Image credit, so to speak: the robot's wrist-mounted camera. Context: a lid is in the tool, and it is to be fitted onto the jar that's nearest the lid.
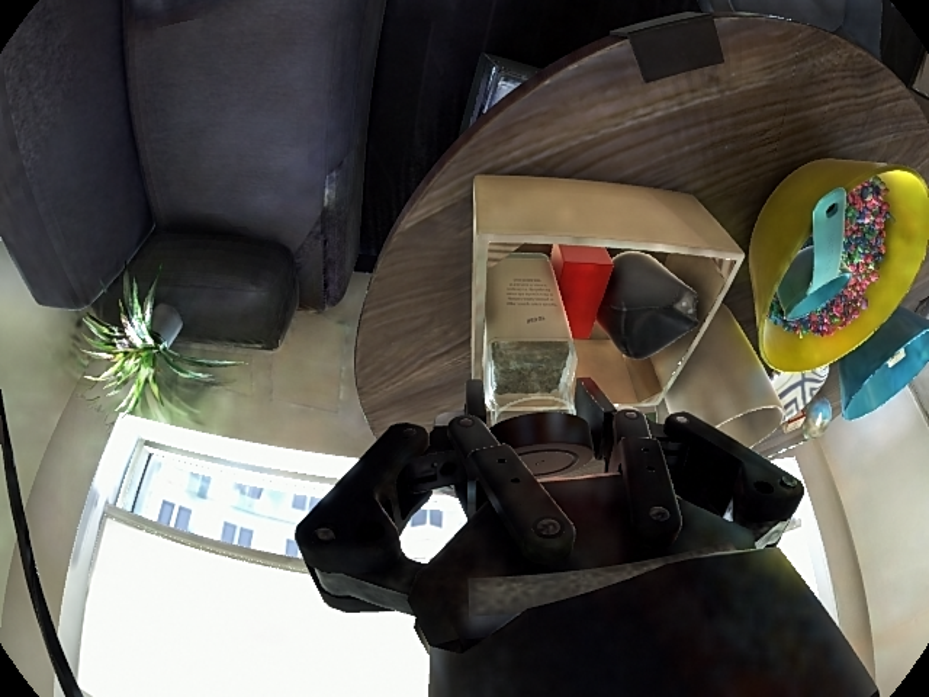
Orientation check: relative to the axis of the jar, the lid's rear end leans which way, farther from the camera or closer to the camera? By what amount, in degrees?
4 deg farther
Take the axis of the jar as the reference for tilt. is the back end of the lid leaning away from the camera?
yes
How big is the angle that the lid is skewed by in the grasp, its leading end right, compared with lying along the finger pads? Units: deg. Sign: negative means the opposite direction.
1
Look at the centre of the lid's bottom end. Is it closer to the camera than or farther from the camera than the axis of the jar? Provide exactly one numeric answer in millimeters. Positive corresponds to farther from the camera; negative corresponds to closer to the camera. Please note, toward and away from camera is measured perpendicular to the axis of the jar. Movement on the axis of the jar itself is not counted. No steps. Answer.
-9.1
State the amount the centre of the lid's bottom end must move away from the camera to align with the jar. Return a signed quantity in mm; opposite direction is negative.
9.1
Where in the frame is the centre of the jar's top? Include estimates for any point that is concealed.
(534, 420)
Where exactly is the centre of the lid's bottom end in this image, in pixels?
(536, 435)
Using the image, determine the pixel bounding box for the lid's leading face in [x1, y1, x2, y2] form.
[483, 411, 589, 455]
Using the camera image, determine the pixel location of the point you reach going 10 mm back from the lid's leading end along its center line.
(538, 458)
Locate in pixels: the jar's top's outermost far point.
(536, 439)
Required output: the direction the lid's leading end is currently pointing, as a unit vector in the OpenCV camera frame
[-0.01, -0.80, 0.60]
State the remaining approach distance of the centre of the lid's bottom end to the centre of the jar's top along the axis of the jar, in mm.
12.8 mm
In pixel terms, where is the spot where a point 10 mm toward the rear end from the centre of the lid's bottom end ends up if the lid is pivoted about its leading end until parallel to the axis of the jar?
(539, 457)
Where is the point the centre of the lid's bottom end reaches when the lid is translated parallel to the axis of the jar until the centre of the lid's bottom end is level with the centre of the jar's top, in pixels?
(533, 409)
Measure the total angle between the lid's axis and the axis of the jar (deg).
5
